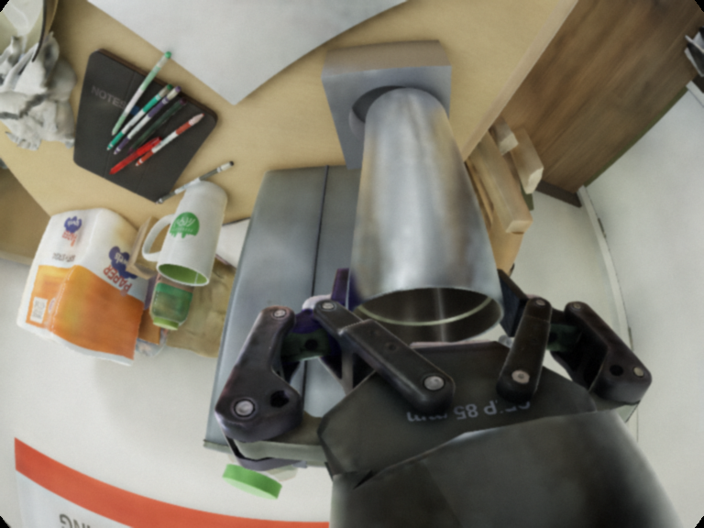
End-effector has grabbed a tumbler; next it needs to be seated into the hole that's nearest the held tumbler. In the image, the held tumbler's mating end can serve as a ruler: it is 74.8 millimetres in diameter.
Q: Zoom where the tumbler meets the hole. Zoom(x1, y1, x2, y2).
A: zoom(180, 20, 550, 390)
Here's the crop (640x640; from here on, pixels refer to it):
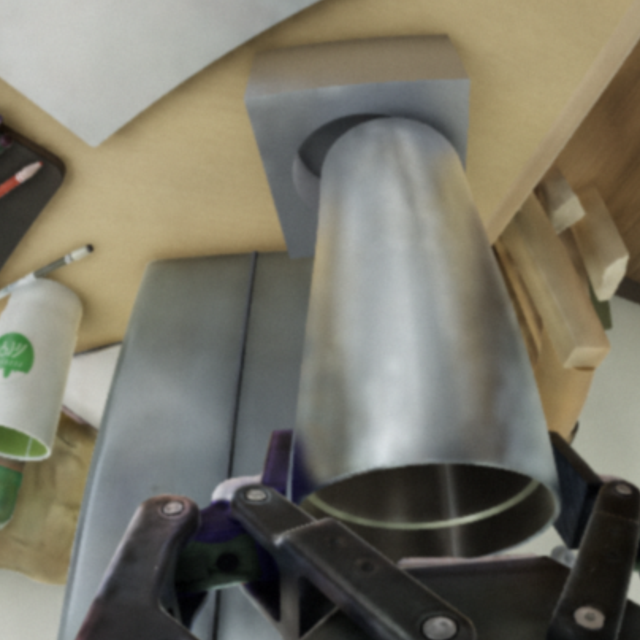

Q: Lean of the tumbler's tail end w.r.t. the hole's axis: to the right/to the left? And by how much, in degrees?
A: 0.1° left

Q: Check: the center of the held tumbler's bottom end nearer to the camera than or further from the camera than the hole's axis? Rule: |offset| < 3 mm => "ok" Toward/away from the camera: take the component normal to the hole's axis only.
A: ok

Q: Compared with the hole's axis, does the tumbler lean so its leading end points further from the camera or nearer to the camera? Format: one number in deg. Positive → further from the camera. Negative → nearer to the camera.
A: 8.2

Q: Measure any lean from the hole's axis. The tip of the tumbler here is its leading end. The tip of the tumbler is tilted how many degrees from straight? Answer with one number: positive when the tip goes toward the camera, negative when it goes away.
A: -8.2°

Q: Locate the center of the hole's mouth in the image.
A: (366, 175)

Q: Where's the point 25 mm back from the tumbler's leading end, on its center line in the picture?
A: (395, 203)

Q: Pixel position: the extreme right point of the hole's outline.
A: (440, 169)

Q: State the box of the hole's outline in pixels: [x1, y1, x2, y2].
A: [293, 113, 440, 227]

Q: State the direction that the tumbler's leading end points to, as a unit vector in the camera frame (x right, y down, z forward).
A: [0.07, -0.84, 0.55]

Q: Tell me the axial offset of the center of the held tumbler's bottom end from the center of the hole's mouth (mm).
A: 6.6

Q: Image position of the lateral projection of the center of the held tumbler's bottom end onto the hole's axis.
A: (367, 182)

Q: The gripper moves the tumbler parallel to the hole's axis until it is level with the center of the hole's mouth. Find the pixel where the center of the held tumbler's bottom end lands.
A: (391, 171)
